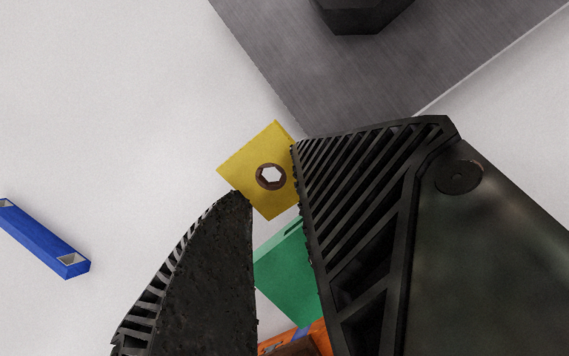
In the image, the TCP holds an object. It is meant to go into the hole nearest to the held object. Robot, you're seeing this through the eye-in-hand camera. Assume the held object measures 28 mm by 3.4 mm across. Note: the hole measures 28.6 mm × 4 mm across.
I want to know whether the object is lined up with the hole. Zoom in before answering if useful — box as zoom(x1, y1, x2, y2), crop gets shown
zoom(220, 140, 380, 300)
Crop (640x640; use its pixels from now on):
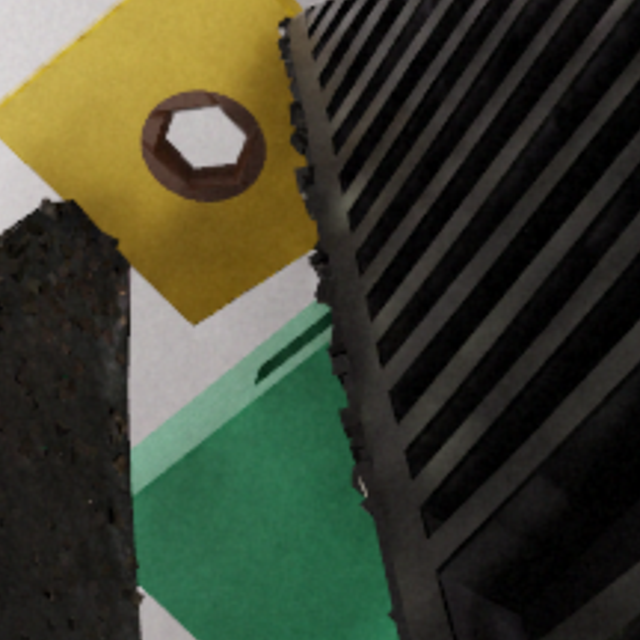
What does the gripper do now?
Tilt the object's tail end 10 deg to the far side, pivoting on its leading end. Twist it 6 deg counterclockwise, as seen from its tail end. Move the object 0.68 cm to the far side. Then push it straight in.
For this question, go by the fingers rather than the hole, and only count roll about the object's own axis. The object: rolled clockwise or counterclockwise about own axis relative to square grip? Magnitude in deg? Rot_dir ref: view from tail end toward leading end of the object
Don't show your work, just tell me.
Clockwise, 1 deg
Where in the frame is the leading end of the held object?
(307, 245)
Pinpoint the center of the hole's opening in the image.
(358, 295)
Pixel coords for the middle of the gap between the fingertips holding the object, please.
(183, 107)
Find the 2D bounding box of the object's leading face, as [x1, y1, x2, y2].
[193, 154, 432, 328]
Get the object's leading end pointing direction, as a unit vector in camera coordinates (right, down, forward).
[0.65, 0.69, 0.31]
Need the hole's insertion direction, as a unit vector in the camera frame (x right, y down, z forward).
[0.69, 0.71, 0.13]
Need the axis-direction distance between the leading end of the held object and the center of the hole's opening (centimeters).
0.88 cm
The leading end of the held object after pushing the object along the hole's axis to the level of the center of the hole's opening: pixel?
(372, 312)
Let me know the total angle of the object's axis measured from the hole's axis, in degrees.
10 deg
